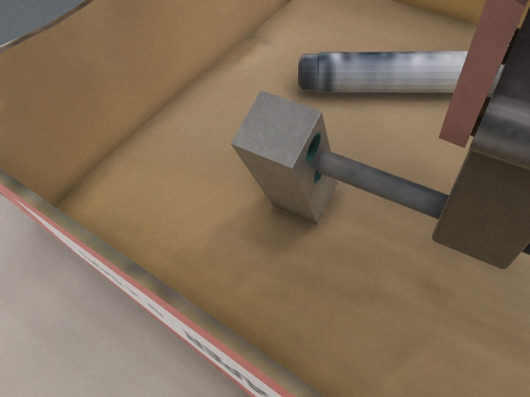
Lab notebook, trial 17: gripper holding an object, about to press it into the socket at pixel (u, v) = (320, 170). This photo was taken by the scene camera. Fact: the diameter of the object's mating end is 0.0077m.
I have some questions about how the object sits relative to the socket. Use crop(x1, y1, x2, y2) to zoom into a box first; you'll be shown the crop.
crop(300, 90, 440, 230)
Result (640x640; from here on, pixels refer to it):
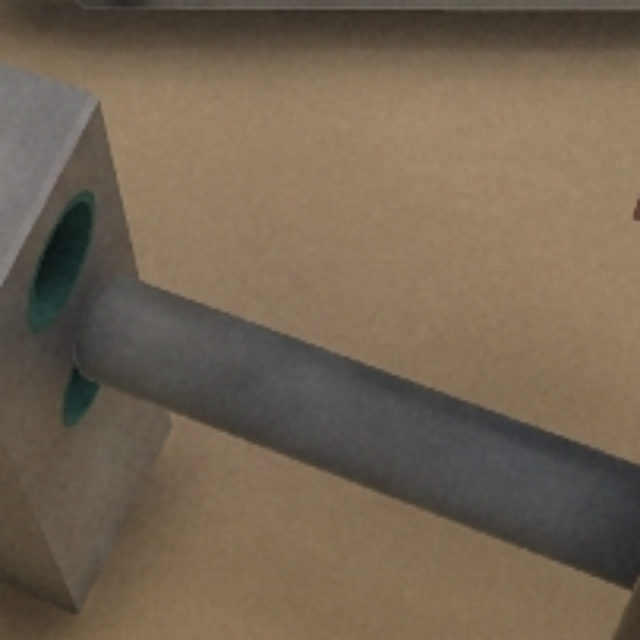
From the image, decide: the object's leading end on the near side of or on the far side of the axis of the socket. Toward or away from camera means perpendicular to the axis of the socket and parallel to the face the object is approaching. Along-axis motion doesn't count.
Near side
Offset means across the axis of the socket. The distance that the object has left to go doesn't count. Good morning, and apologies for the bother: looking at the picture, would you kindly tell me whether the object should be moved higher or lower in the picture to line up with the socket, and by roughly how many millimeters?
Lower, by 2.8 mm
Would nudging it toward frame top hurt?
Yes
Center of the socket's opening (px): [92, 365]
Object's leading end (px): [91, 322]
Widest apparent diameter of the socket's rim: 115 px
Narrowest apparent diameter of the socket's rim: 30 px
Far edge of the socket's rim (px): [106, 370]
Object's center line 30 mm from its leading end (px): [506, 479]
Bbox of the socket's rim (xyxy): [66, 311, 118, 418]
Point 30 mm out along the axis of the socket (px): [486, 521]
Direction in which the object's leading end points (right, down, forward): [-0.86, -0.37, 0.34]
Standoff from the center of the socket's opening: 0.5 mm
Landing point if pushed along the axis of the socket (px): [85, 319]
